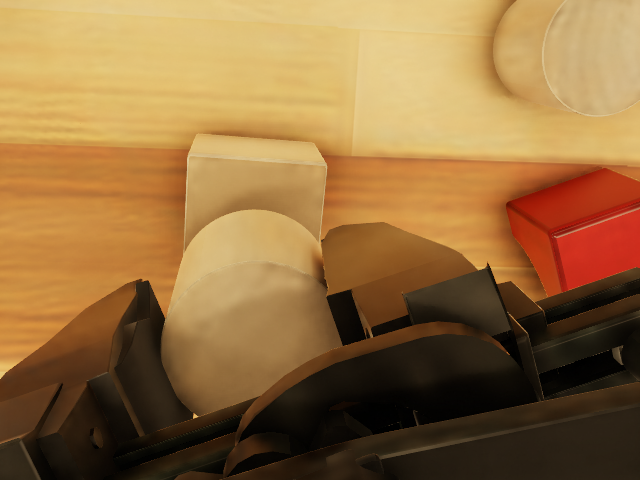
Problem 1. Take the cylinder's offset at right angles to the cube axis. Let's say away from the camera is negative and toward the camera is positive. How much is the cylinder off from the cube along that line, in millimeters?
-5.8 mm
